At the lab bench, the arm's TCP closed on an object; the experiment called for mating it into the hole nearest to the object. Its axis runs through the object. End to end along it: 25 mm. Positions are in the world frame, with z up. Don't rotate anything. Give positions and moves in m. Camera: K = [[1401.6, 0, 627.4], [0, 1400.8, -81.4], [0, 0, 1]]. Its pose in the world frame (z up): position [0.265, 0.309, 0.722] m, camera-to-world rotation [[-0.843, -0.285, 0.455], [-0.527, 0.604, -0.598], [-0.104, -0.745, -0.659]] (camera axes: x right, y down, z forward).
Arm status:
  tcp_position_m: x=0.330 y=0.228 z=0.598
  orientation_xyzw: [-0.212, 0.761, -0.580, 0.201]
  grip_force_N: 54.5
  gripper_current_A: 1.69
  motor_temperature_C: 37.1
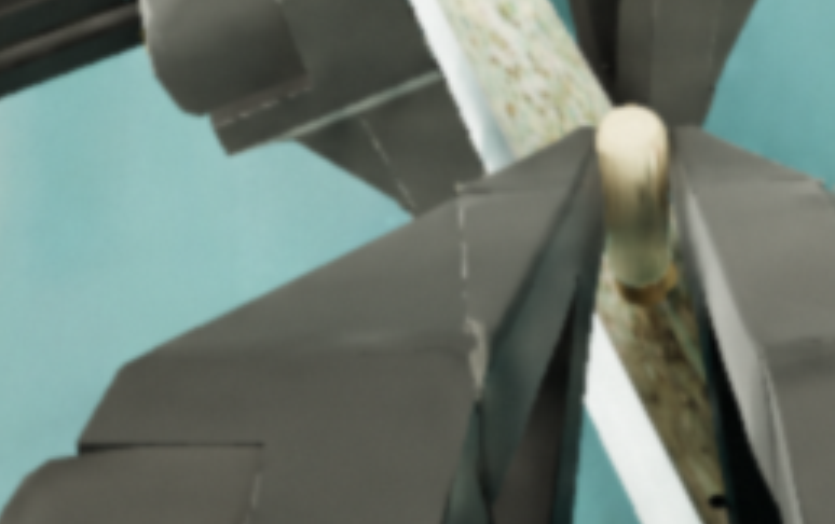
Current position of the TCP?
x=0.330 y=0.228 z=0.598
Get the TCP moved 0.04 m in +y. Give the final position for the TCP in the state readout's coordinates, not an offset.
x=0.330 y=0.268 z=0.598
